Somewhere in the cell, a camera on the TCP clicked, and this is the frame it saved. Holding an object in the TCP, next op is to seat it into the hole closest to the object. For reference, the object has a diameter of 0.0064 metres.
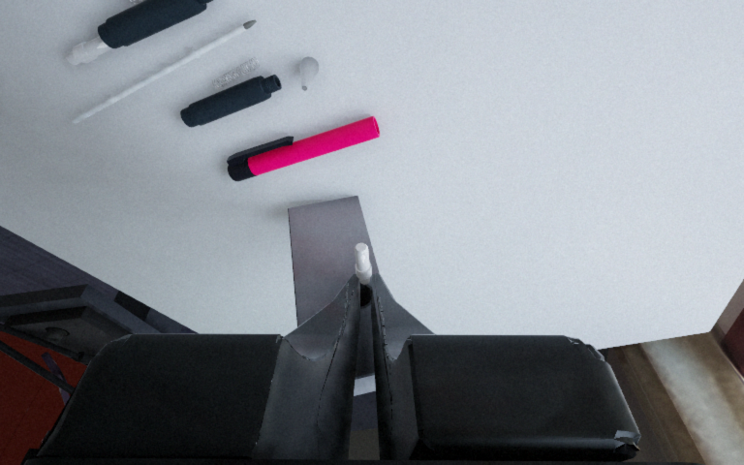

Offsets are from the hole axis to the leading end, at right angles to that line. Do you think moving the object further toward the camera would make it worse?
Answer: Yes
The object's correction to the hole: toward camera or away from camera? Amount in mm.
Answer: Away from camera, 3 mm.
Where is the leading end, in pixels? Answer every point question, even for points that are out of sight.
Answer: (364, 280)
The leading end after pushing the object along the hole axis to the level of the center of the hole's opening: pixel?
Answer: (367, 299)
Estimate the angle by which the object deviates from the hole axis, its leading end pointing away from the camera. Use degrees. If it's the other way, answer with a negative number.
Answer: +0.3
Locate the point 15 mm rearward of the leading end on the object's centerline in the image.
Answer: (362, 258)
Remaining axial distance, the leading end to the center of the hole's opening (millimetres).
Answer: 16 mm
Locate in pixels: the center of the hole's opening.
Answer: (359, 295)
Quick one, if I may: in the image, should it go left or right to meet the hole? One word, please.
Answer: left
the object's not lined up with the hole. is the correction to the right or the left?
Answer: to the left
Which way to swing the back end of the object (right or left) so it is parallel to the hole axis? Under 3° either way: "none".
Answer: none
